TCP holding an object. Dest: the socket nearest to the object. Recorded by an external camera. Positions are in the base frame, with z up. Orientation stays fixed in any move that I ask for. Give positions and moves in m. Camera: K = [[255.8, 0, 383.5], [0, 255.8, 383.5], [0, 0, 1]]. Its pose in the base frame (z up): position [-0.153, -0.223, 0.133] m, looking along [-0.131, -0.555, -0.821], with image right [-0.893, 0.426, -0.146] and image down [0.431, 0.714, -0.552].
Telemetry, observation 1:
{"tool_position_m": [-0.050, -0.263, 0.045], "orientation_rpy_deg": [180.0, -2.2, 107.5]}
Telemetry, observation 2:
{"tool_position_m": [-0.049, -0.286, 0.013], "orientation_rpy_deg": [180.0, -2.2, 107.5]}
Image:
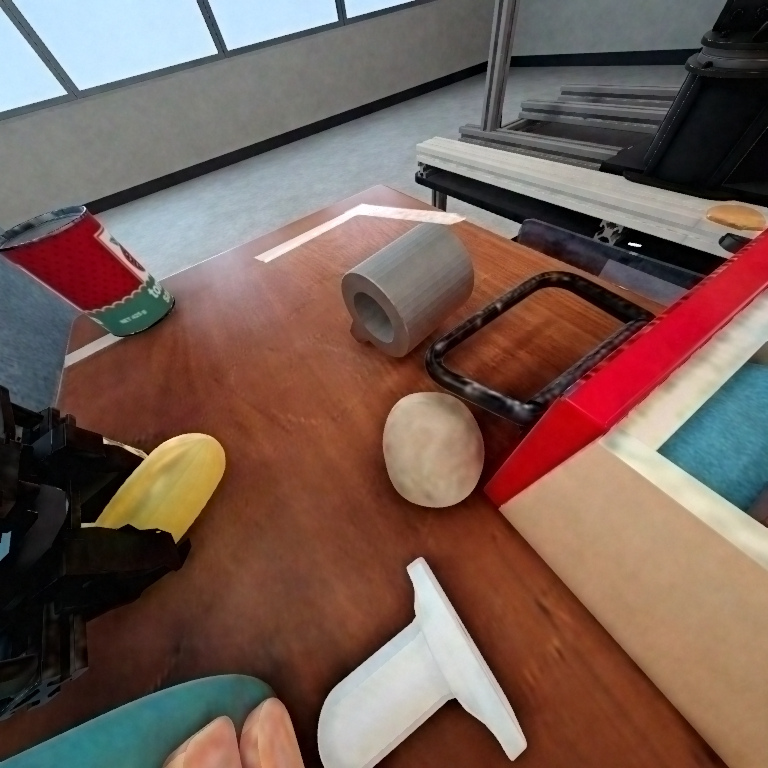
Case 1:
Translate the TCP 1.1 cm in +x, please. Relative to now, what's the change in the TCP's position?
[0.011, 0.000, 0.000]
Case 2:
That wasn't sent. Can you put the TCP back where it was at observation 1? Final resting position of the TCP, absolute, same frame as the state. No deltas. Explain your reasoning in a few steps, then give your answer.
Now at [-0.049, -0.286, 0.013]
Move by [-0.001, 0.023, 0.032]
x: -0.049 - 0.001 = -0.050
y: -0.286 + 0.023 = -0.263
z: 0.013 + 0.032 = 0.045
=> [-0.050, -0.263, 0.045]
